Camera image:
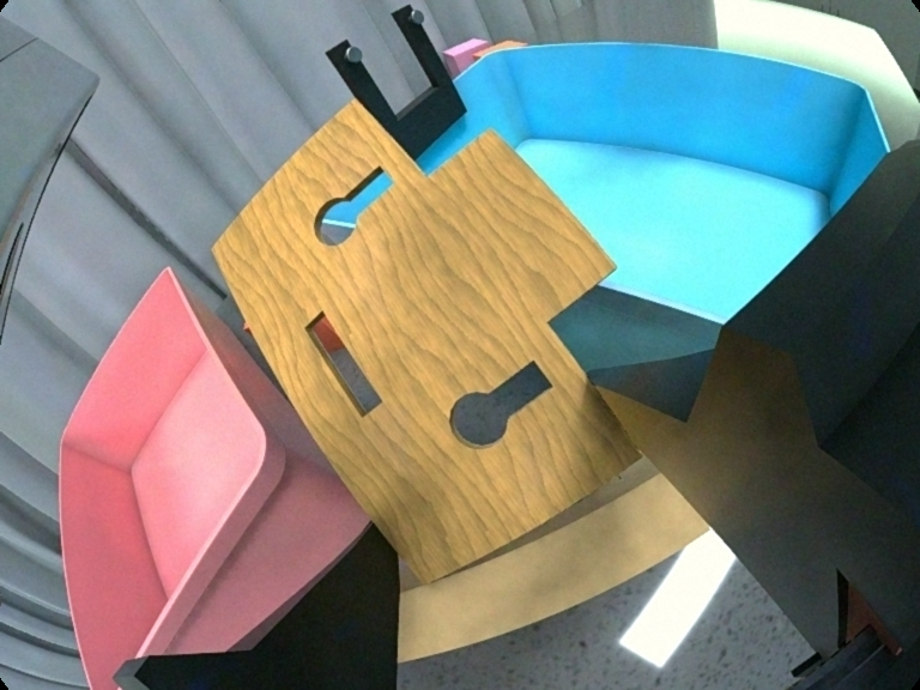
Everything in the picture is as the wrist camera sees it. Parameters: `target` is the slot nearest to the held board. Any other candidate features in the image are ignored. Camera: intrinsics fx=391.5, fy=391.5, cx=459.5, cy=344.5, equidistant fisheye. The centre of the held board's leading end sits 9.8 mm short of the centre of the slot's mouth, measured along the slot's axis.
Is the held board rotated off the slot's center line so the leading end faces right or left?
right
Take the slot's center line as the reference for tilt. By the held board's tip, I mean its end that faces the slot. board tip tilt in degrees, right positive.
9
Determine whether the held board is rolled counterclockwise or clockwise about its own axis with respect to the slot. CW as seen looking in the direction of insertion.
clockwise
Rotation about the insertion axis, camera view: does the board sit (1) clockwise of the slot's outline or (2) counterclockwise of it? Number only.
1
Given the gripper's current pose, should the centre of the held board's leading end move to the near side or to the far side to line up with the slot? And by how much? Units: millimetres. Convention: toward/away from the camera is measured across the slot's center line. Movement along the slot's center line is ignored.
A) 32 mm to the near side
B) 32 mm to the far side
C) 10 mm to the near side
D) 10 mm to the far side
B
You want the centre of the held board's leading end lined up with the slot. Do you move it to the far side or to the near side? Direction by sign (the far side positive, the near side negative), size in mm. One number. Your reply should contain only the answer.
32
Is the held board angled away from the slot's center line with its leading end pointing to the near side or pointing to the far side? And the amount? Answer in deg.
far side, 1 deg
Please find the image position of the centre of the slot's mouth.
(527, 525)
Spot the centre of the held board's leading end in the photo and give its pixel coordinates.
(526, 530)
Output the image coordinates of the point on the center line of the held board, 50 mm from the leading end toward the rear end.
(414, 380)
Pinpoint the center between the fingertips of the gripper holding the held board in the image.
(486, 475)
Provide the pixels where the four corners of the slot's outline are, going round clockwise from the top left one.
(438, 560), (618, 475), (621, 478), (435, 566)
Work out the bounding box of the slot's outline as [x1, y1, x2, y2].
[435, 475, 621, 566]
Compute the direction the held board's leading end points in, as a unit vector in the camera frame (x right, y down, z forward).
[0.59, 0.80, -0.13]
